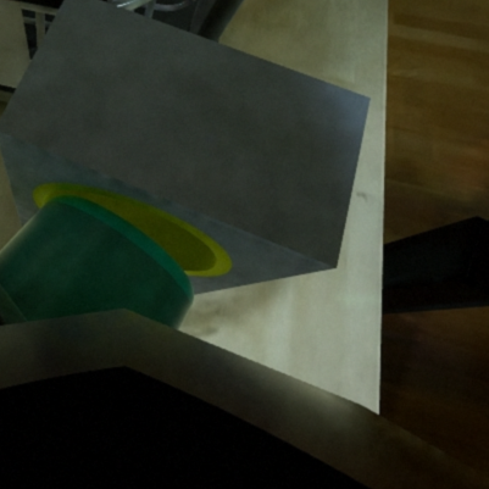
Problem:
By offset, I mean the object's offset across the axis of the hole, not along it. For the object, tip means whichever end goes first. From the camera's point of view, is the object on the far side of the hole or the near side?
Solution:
The near side

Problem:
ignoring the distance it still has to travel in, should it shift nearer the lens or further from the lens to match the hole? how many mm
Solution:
further from the lens, 7 mm

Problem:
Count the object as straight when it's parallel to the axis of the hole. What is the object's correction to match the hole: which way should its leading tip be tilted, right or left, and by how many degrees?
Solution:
Left, 14 degrees

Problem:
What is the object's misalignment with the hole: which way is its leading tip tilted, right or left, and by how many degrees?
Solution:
Right, 14 degrees

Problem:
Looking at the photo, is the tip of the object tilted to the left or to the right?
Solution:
To the right.

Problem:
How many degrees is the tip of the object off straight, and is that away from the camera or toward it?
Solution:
2°, away from the camera

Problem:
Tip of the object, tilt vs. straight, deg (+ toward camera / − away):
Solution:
-2°
